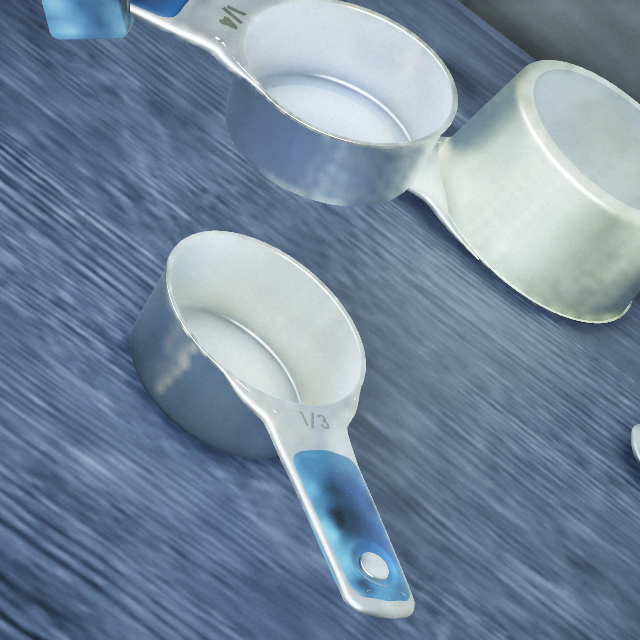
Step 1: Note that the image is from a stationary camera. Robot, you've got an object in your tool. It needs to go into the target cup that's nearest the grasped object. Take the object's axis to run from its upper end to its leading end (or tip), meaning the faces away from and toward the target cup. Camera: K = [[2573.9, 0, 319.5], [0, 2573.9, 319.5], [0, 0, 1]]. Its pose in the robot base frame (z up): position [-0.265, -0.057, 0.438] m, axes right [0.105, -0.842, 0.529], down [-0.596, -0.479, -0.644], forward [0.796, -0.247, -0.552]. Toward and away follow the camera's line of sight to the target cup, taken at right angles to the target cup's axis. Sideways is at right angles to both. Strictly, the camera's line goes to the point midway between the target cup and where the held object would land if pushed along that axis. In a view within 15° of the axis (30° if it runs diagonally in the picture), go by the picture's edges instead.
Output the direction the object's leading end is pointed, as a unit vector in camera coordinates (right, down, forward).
[-0.30, 0.70, 0.64]
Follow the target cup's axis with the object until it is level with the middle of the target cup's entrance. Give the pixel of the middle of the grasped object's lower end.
[212, 280]
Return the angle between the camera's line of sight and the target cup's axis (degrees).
56°
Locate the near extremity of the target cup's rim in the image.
[228, 369]
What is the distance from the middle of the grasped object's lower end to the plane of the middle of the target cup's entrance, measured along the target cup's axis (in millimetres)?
57.5 mm
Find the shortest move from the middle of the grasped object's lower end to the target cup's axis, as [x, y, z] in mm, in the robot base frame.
[-2.7, -18.7, 0.0]
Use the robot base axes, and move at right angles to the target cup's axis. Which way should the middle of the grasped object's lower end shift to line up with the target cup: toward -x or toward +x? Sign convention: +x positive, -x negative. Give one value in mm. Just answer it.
-2.7
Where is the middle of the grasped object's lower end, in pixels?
[321, 140]
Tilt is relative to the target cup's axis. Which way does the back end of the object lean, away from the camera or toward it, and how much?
Toward the camera, 7 degrees.
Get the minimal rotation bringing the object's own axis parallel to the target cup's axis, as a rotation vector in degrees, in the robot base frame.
[14, 4, 0]
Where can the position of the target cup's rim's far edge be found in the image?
[304, 269]
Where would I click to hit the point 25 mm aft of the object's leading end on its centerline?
[349, 69]
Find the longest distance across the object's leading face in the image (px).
203 px
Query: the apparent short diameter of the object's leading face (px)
120 px
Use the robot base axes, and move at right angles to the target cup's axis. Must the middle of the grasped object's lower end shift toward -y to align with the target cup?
yes
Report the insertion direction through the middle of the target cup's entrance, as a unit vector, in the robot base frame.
[0.00, 0.00, -1.00]
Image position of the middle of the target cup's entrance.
[267, 317]
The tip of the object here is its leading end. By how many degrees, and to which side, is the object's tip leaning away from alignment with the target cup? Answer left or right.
13 degrees, right
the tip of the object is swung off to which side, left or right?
right
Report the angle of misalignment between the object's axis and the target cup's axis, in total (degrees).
15°
